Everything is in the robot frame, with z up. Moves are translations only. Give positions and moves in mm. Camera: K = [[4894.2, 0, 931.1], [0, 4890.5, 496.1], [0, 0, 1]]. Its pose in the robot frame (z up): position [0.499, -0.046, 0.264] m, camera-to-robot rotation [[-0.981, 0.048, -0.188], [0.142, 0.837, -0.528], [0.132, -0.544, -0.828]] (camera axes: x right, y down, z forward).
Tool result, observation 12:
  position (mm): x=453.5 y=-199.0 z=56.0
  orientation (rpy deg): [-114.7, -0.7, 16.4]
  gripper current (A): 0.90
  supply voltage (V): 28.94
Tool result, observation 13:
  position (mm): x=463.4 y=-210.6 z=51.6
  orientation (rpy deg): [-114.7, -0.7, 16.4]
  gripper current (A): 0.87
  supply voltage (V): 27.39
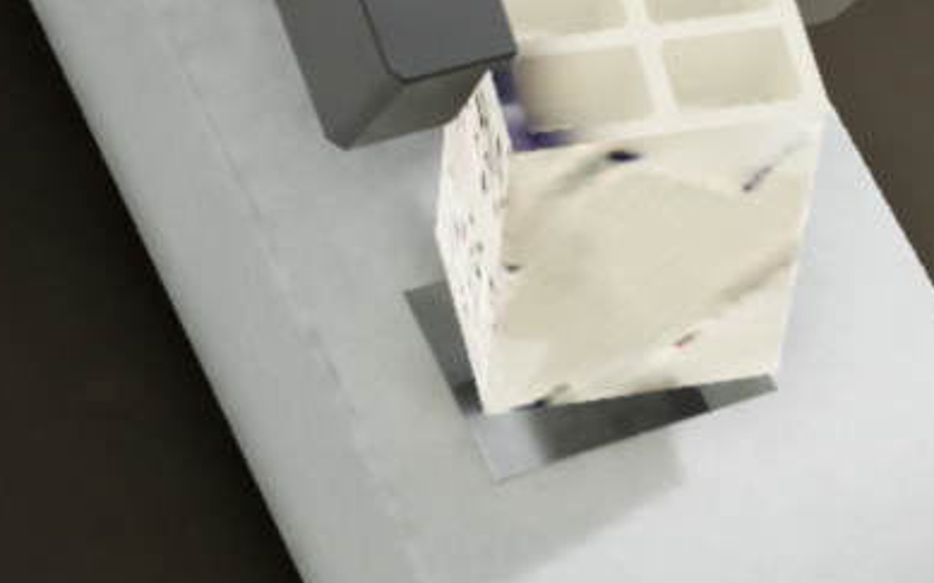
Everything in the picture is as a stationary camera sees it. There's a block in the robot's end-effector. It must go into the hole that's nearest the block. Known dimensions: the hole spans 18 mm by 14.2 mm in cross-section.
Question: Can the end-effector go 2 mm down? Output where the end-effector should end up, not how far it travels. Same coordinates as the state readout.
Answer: x=463.4 y=-210.6 z=49.6
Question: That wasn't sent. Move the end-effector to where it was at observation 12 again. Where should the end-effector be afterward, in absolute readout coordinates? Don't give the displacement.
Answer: x=453.5 y=-199.0 z=56.0
